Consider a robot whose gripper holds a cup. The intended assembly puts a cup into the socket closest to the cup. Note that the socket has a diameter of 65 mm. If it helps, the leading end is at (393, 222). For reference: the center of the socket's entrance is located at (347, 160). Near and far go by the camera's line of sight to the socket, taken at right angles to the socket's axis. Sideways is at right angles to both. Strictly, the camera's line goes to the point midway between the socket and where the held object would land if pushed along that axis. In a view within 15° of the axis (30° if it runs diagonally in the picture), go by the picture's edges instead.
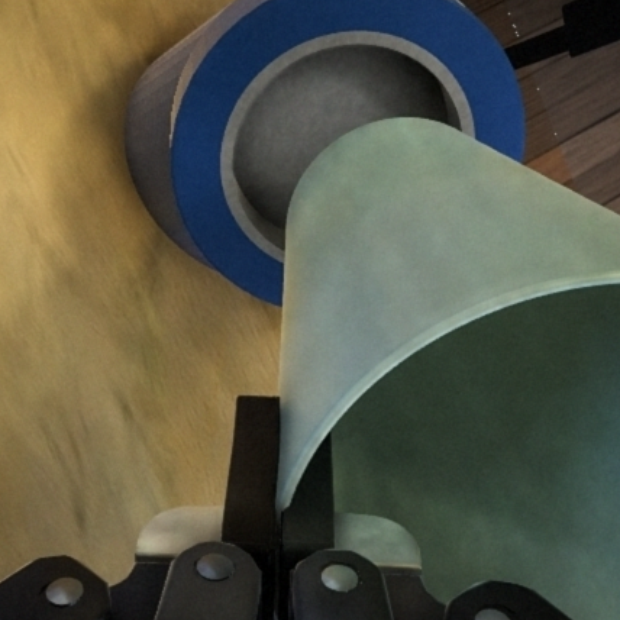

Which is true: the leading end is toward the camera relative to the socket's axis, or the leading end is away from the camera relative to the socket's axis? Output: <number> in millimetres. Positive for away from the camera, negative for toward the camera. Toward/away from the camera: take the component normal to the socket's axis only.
8

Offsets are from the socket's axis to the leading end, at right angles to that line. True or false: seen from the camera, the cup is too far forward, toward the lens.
False

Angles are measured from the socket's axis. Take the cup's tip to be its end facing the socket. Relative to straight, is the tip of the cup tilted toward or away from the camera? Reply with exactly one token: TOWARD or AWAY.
AWAY

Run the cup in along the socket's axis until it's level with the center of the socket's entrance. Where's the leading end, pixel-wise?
(371, 176)

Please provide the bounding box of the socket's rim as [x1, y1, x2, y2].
[232, 44, 462, 264]

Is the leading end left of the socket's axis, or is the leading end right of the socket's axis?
right

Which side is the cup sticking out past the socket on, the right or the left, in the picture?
right

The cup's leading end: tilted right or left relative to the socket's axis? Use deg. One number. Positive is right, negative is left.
-1.4
